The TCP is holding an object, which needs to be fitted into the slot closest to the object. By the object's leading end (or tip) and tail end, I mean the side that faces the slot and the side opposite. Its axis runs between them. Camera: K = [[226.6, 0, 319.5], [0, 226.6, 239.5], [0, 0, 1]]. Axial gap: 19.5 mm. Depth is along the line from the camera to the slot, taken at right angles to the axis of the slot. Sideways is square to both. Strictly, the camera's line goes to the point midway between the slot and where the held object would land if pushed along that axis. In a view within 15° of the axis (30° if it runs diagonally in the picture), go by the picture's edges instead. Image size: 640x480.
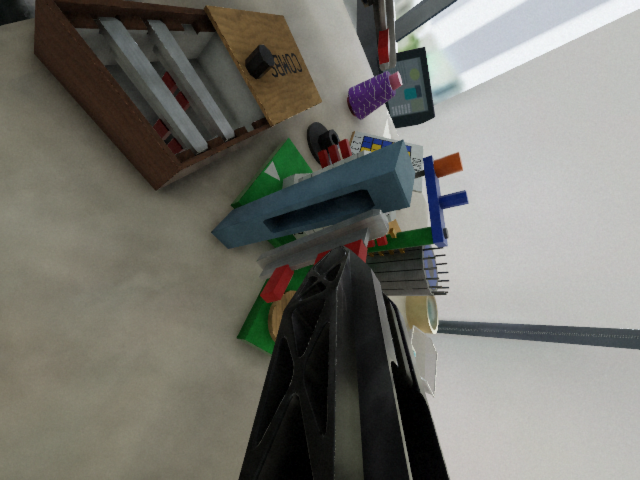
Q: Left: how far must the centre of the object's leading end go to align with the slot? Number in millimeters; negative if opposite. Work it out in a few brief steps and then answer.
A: Leading end at [315, 242], slot at [310, 215]
Gap along the axis ≈ 19.5 mm
Pushed straight in, it lands at [326, 220]
Its miss has a component of 16.9 px right
Scale that way ≈ 1.62 px/mm
Offset = 16.9 / 1.62 = 10.4 mm
Answer: 10.4
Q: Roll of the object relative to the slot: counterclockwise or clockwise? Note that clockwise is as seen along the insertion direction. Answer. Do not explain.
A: Counterclockwise
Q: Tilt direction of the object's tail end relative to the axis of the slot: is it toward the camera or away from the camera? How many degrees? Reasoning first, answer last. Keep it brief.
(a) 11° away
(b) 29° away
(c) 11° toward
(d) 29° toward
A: If it were straight, the object would be seen about 52° from end-on
It's seen about 41° from end-on
Its tail end leans 52 - 41 = 11° toward the camera, so its leading end points away from the camera
Answer: c
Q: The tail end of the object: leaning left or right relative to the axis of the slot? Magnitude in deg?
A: Right, 1°
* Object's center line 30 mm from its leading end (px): [297, 281]
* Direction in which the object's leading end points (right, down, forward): [0.25, -0.59, 0.77]
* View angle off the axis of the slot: 47°
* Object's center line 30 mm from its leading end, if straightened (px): [292, 286]
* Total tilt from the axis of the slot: 12°
